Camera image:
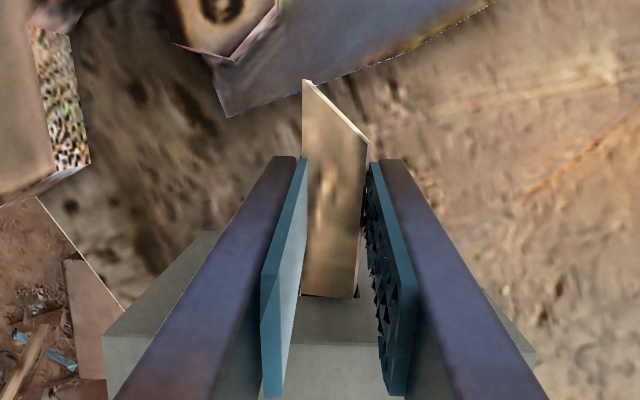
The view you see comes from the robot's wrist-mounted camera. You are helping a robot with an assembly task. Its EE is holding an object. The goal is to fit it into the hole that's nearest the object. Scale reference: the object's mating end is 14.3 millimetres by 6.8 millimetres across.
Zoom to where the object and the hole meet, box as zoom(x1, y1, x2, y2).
zoom(190, 60, 510, 380)
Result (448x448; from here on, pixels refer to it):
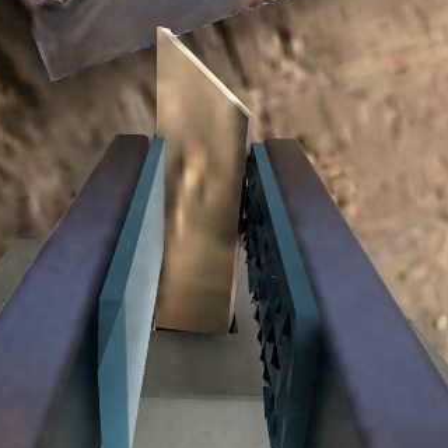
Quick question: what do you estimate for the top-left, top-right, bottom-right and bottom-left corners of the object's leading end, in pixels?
(164, 311), (232, 321), (227, 337), (154, 326)
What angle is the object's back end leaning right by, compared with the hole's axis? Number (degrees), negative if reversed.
0
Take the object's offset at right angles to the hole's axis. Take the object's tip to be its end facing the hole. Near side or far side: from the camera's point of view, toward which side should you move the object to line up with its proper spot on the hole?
Far side
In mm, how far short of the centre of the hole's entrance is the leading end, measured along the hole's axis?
1.3 mm
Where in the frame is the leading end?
(194, 323)
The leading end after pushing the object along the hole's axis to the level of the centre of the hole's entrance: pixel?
(194, 329)
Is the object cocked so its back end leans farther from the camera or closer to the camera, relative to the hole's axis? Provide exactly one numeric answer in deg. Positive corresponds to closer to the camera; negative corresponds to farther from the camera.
0
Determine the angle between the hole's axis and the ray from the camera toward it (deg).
63°
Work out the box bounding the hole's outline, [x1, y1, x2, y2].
[152, 310, 238, 333]
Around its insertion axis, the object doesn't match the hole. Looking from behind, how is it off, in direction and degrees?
Clockwise by 13°
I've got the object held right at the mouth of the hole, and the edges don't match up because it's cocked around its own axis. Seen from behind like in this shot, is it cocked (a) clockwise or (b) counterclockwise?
a
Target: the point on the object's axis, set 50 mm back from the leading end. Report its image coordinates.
(207, 49)
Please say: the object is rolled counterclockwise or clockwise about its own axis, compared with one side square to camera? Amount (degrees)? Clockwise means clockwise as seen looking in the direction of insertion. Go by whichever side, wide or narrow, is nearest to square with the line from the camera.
Clockwise, 11°
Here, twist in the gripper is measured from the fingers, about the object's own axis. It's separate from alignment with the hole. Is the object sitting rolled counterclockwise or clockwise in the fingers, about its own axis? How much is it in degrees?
Clockwise, 11°
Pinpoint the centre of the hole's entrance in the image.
(195, 321)
